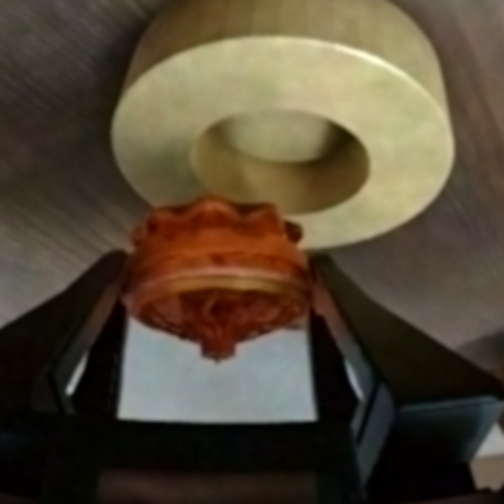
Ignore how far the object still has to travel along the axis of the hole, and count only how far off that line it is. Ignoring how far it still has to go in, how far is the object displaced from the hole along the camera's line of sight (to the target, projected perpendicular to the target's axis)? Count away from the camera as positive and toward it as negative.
+7 mm
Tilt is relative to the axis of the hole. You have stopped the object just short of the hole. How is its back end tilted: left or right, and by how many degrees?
Right, 8°
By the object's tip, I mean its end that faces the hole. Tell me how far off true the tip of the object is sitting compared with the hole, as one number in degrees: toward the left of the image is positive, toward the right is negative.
8°
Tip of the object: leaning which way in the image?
Left
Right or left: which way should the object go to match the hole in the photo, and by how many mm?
Right, 16 mm
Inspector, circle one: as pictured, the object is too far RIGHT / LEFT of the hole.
Left
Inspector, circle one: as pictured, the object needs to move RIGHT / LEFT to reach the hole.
Right
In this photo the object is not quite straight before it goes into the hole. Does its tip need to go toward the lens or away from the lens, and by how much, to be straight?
Away from the lens, 3°
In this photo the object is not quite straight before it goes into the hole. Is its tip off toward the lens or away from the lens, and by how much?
Toward the lens, 3°
